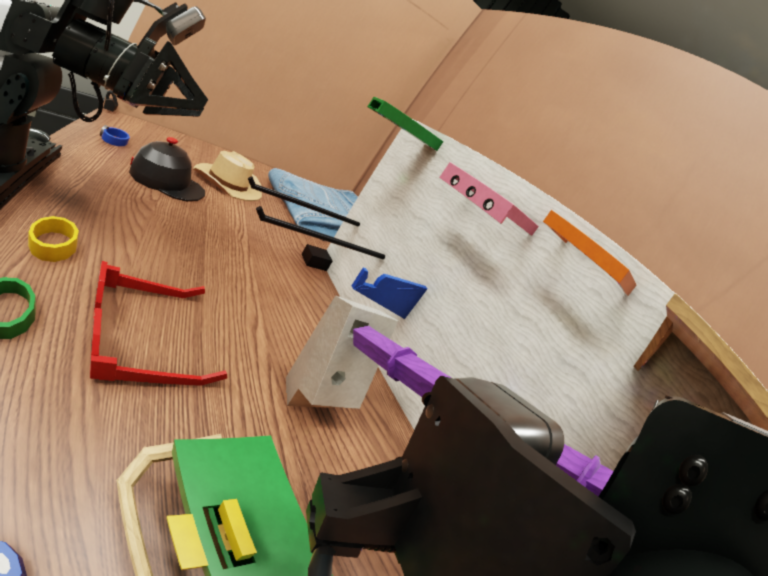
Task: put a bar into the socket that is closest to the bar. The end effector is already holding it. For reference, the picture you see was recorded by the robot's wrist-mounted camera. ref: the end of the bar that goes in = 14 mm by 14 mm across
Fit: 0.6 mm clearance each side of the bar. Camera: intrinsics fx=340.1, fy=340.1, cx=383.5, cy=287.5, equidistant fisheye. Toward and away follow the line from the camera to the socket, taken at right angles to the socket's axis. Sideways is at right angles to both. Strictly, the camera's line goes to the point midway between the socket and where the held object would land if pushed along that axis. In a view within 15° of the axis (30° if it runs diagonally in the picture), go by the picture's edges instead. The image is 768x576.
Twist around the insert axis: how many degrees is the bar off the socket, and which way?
26°, counterclockwise
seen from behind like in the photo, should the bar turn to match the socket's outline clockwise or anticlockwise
clockwise
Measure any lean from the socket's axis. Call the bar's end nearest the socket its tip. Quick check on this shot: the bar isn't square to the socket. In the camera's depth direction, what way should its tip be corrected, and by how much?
Toward the camera, 4°
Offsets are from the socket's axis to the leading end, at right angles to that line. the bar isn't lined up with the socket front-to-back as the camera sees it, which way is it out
forward, toward the camera
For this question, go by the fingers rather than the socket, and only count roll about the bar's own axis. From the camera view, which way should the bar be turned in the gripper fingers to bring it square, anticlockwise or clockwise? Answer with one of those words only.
clockwise
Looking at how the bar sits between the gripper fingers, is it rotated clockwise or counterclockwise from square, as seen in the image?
Counterclockwise
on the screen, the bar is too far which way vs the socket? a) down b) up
a
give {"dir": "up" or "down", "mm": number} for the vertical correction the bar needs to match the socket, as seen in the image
{"dir": "up", "mm": 2.5}
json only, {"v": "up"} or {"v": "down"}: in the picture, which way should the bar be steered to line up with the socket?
{"v": "up"}
